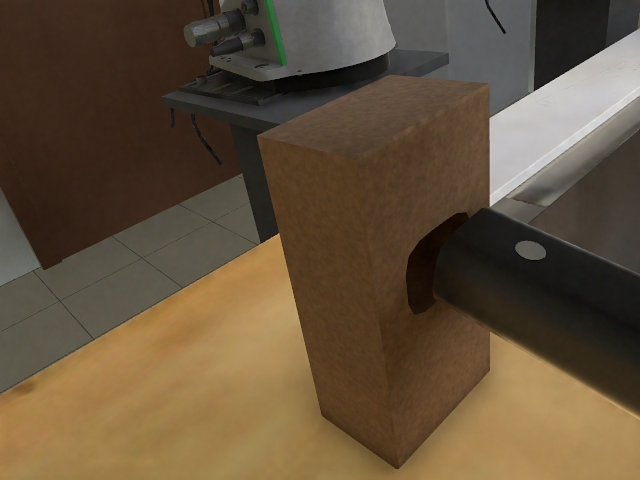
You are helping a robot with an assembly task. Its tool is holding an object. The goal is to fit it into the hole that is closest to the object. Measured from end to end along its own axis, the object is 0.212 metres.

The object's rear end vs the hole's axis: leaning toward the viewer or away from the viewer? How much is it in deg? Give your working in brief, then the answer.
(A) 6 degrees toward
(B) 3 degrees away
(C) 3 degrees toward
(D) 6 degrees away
If it were straight, the object would be seen about 62° from end-on
It's seen about 68° from end-on
Its rear end leans 68 - 62 = 6° away from the viewer, so its leading end points toward the viewer
So: D

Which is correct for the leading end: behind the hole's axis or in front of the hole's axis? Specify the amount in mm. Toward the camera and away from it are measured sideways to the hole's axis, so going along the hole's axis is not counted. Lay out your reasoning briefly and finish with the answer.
Leading end at [459, 251], hole at [440, 262]
Gap along the axis ≈ 1.5 mm
Pushed straight in, it lands at [454, 249]
Its miss has a component of 8.6 px away from the viewer
Scale that way ≈ 1.93 px/mm
Offset = 8.6 / 1.93 = 4.5 mm
So: Behind, 4.5 mm

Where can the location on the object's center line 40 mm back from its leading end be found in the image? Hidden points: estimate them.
[614, 329]

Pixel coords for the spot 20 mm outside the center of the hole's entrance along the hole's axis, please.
[512, 288]

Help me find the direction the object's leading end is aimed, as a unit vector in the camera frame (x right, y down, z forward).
[-0.70, -0.42, 0.57]

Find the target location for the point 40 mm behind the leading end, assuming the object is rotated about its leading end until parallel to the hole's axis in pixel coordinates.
[620, 305]
